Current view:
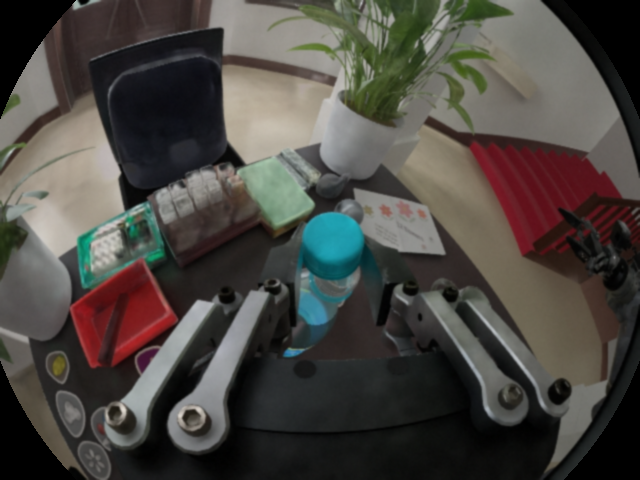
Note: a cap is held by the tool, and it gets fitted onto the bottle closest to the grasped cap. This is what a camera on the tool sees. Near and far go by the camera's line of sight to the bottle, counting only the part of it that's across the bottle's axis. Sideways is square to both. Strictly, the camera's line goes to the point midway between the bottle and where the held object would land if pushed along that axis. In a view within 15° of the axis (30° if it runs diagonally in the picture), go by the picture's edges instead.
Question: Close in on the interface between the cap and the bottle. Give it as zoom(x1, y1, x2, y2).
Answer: zoom(260, 220, 380, 340)
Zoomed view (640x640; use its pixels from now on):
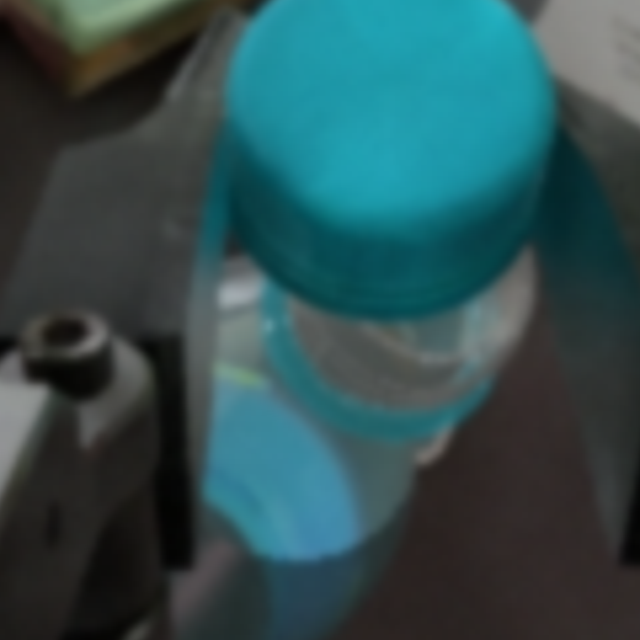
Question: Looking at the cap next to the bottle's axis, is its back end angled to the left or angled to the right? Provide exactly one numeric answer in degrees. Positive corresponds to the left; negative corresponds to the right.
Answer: 11.7
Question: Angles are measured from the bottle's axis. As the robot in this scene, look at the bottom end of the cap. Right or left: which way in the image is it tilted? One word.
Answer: right
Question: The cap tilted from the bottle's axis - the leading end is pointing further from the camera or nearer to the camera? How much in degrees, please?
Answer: 8.7° further
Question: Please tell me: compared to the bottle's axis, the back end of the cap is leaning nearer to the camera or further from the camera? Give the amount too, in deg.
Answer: 8.7° nearer
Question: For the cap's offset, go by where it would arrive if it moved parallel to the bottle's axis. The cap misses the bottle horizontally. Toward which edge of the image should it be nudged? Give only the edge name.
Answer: right
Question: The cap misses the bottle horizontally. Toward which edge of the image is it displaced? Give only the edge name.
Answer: left
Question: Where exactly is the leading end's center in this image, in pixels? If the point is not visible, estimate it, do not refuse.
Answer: x=381, y=175
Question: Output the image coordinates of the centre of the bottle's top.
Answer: x=431, y=263
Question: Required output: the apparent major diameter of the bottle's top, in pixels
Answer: 229
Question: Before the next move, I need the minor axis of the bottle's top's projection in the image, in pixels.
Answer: 193
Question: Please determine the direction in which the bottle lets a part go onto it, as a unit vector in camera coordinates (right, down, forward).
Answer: [-0.27, 0.51, 0.82]
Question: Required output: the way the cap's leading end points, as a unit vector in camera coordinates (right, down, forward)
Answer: [-0.02, 0.52, 0.85]
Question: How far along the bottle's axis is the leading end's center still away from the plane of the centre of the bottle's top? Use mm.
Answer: 8.3 mm
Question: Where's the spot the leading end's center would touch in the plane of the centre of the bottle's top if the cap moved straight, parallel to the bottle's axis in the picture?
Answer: x=356, y=212
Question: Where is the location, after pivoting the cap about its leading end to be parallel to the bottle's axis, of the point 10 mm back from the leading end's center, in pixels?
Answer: x=414, y=126
